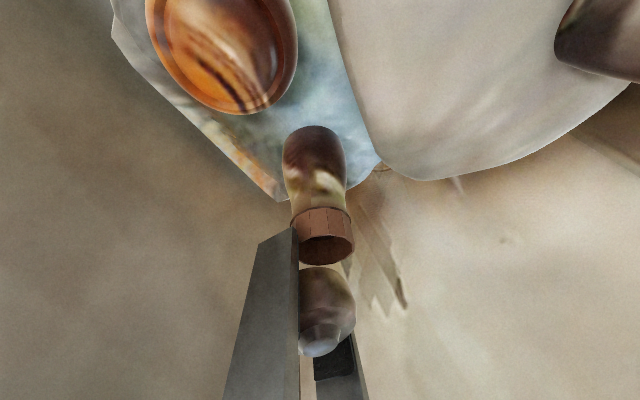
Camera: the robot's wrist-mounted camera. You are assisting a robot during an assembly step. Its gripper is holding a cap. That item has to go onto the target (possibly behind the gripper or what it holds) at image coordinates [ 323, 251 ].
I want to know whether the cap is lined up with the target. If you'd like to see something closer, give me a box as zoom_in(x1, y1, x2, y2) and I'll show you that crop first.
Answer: zoom_in(190, 180, 390, 380)
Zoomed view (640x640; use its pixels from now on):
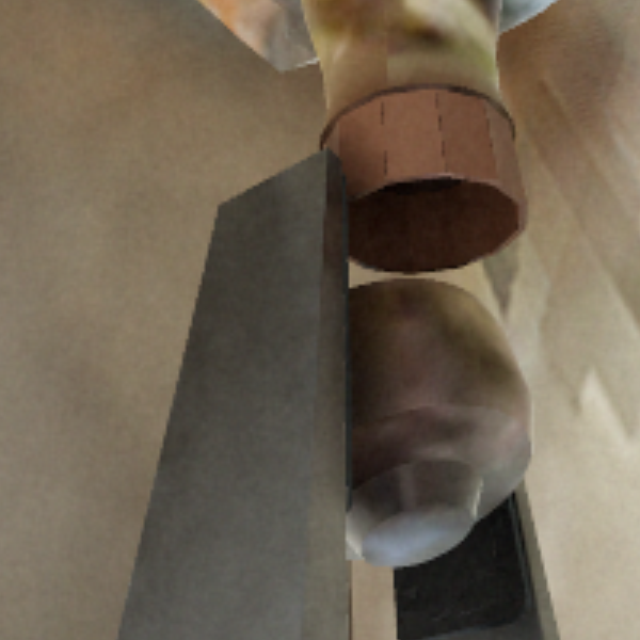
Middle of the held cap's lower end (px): (379, 365)
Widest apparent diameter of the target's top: 205 px
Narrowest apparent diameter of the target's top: 99 px
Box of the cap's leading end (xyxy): [252, 276, 498, 441]
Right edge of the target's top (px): (528, 219)
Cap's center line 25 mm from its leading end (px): (415, 527)
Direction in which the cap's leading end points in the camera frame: [-0.24, -0.51, 0.83]
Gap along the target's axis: 20.4 mm
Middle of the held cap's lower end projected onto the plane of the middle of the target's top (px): (374, 250)
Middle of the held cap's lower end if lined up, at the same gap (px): (438, 345)
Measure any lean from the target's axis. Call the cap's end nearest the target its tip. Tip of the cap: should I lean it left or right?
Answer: Right.
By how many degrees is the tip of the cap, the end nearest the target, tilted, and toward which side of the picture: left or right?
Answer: 9° to the left
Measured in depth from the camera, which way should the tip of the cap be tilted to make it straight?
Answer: Toward the camera
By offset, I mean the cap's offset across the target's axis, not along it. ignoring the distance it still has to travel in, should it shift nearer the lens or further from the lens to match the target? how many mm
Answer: nearer the lens, 6.7 mm
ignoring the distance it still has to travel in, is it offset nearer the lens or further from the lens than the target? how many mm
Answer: further from the lens, 6.7 mm
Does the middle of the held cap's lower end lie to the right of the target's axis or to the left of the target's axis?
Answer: Left
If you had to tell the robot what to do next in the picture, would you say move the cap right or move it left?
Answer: I'd say move it right.
